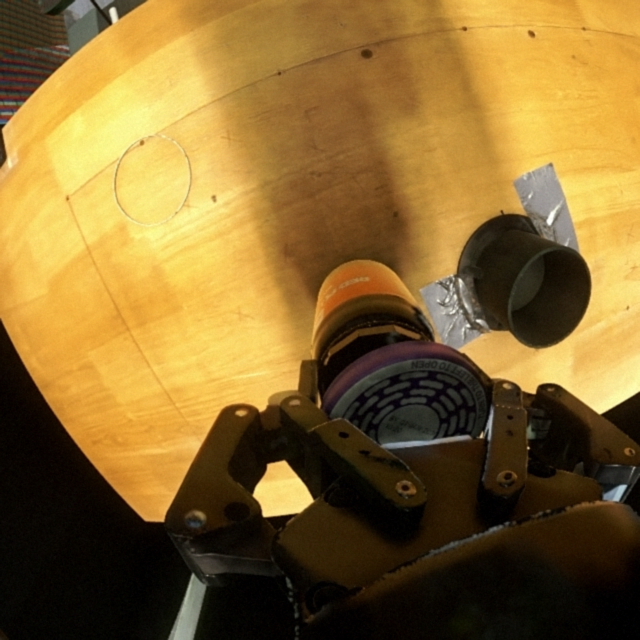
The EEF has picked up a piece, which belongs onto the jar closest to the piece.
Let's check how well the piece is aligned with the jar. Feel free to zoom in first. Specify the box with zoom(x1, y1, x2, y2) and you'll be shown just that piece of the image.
zoom(220, 210, 530, 520)
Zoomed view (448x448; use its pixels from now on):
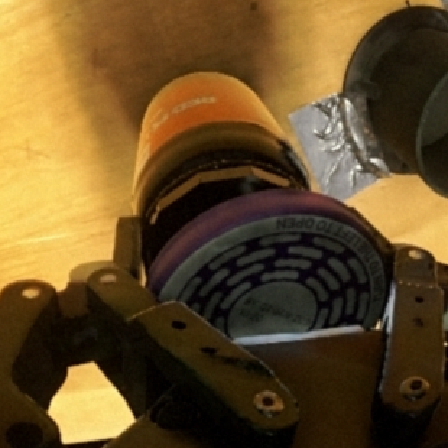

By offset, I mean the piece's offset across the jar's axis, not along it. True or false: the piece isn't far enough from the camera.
True

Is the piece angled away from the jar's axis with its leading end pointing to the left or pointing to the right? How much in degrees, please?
3° left

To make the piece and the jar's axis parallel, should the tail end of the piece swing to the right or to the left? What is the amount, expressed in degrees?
3° left
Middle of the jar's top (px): (235, 260)
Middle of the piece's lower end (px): (266, 300)
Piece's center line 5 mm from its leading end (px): (270, 311)
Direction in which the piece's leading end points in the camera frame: [-0.01, -0.37, 0.93]
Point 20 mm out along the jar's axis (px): (243, 299)
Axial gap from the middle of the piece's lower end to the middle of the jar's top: 26.9 mm
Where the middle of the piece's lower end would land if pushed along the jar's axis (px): (251, 246)
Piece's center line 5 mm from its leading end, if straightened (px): (269, 312)
